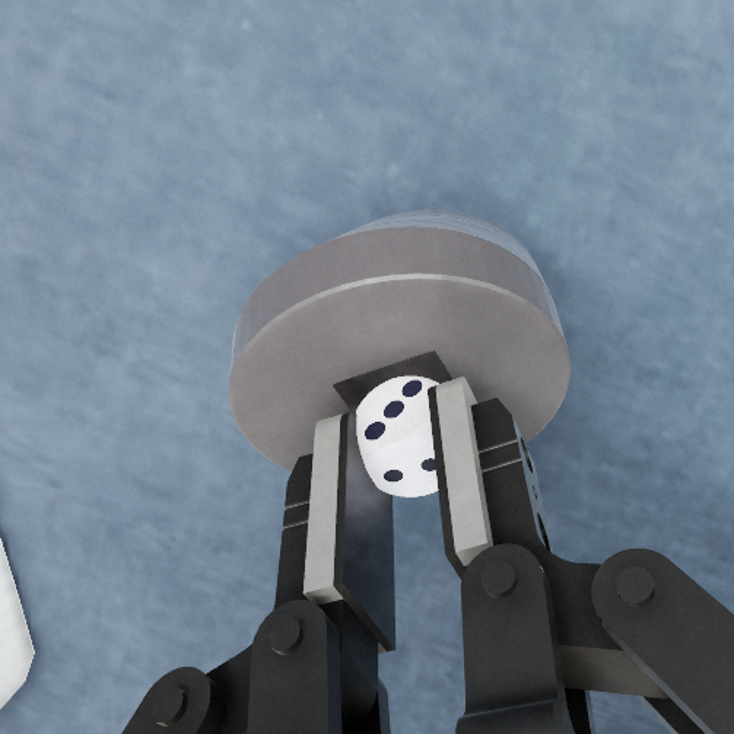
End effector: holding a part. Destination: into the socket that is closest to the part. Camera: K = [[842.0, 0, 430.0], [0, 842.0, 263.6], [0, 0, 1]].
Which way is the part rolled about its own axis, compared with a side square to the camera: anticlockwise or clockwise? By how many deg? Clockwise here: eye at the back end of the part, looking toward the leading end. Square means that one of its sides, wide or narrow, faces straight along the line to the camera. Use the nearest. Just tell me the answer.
Anticlockwise, 20.6 degrees

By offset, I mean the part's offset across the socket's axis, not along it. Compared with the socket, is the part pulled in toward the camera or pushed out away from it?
Pulled in

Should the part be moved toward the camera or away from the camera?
away from the camera

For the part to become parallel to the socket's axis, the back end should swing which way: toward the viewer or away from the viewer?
Away

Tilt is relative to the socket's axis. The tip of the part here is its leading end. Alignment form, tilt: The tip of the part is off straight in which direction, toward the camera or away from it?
The tip is off straight by 6.2° away from the camera.

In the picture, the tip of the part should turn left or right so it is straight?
left
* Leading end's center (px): [409, 404]
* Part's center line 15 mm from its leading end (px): [411, 464]
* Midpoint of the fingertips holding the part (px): [410, 456]
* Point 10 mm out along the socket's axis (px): [407, 438]
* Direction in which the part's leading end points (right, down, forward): [-0.05, -0.61, 0.79]
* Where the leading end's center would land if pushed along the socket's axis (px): [406, 384]
